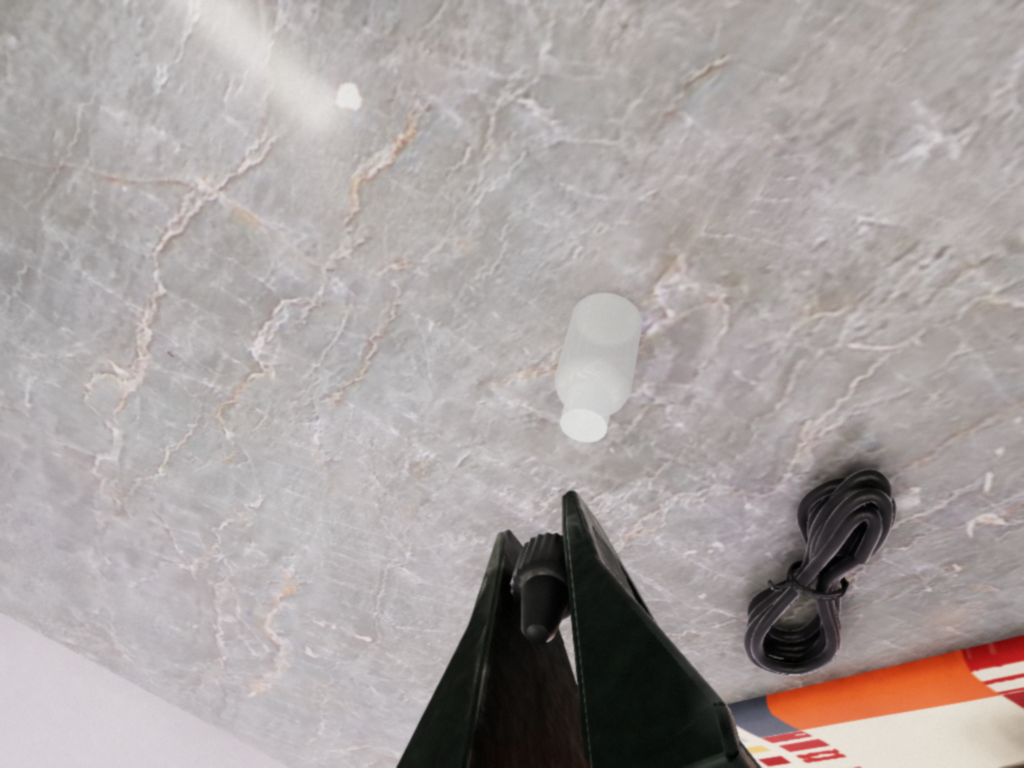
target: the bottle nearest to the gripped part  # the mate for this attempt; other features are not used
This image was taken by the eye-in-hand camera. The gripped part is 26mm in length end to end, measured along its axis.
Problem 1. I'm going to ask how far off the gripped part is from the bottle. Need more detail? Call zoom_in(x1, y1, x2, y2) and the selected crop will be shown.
zoom_in(280, 348, 700, 768)
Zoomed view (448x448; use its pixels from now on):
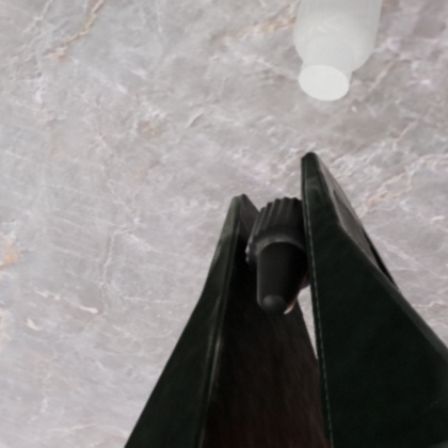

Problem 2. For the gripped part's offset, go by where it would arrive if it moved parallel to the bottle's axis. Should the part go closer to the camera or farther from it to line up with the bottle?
Closer

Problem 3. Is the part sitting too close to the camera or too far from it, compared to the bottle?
Too far

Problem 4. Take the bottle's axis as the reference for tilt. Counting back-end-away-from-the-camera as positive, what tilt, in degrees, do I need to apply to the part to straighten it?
25 degrees

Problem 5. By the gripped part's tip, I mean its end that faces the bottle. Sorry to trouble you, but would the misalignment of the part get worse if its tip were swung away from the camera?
Yes

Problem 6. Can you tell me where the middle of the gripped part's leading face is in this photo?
[290, 229]

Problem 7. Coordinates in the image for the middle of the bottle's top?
[323, 83]

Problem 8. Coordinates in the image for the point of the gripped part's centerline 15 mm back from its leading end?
[281, 271]

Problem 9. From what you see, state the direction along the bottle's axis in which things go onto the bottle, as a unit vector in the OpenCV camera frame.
[0.22, -0.67, 0.71]

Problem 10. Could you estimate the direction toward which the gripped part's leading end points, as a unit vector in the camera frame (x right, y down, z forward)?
[0.17, -0.30, 0.94]

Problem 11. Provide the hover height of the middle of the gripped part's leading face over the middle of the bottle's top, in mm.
35

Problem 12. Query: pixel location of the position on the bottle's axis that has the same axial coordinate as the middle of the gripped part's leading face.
[296, 207]

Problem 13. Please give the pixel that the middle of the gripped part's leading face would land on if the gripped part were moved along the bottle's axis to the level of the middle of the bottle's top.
[318, 105]
